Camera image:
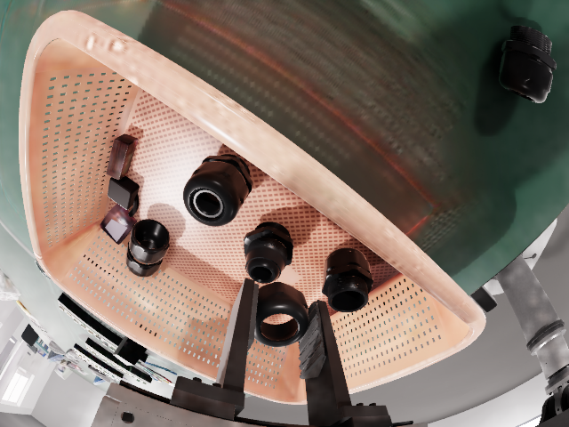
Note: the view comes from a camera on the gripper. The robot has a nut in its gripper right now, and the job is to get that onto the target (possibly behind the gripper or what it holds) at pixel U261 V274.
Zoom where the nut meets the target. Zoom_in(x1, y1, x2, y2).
zoom_in(220, 250, 340, 370)
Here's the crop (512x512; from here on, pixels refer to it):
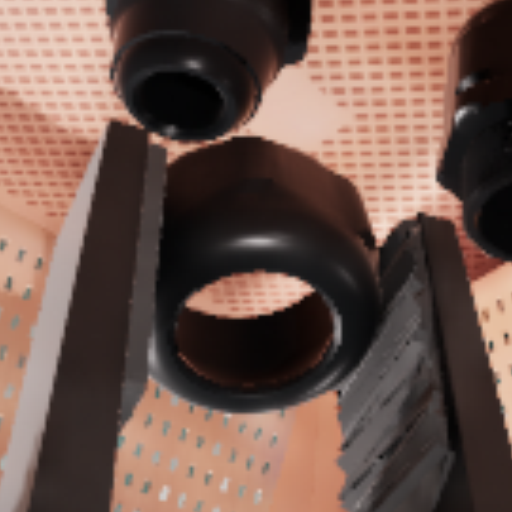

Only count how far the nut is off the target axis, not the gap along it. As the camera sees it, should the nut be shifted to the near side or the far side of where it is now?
the near side

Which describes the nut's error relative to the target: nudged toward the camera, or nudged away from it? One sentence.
It's nudged away from the camera.

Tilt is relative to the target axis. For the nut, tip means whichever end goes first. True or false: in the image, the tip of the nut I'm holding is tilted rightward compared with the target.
False

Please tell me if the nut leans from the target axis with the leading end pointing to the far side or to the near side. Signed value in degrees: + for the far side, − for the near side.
+23

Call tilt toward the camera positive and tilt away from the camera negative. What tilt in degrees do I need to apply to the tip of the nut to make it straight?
+23°

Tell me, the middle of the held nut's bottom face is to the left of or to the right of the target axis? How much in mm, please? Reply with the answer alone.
15.0 mm right

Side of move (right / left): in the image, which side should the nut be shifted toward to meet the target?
Left

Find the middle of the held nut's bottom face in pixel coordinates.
[242, 237]

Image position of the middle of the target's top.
[180, 105]

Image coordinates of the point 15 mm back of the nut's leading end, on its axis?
[249, 290]

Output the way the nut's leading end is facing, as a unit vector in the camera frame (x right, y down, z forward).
[-0.10, -0.23, 0.97]

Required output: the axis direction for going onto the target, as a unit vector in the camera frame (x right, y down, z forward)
[0.13, -0.55, 0.83]

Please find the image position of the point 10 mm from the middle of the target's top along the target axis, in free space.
[168, 148]

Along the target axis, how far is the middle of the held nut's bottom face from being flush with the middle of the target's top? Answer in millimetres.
20.3 mm

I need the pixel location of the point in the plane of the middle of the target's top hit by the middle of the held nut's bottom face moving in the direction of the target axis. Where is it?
[259, 145]

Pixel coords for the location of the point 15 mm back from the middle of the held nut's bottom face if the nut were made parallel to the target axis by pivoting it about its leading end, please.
[227, 312]
